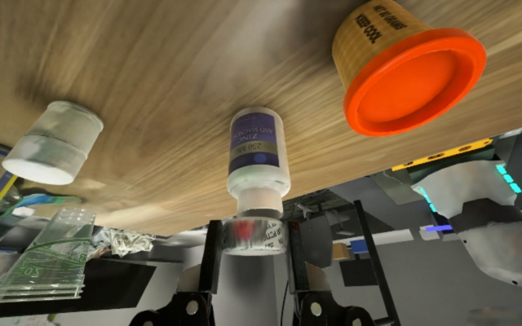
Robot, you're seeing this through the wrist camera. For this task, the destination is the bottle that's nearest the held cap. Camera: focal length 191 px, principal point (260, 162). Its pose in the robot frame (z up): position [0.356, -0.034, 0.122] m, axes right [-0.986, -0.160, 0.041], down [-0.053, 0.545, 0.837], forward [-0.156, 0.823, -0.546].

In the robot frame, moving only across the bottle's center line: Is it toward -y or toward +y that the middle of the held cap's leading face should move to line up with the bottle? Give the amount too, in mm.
-y, 2.1 mm
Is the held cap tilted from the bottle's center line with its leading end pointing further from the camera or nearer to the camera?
nearer
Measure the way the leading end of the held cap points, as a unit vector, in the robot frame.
[-0.01, -0.07, -1.00]
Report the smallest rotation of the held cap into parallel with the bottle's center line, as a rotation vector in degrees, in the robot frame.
[4, 0, 0]
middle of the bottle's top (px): (260, 216)
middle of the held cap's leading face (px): (253, 223)
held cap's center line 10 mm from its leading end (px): (253, 239)
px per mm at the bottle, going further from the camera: 0.5
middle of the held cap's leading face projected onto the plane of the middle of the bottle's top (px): (253, 216)
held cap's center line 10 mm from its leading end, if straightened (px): (253, 239)
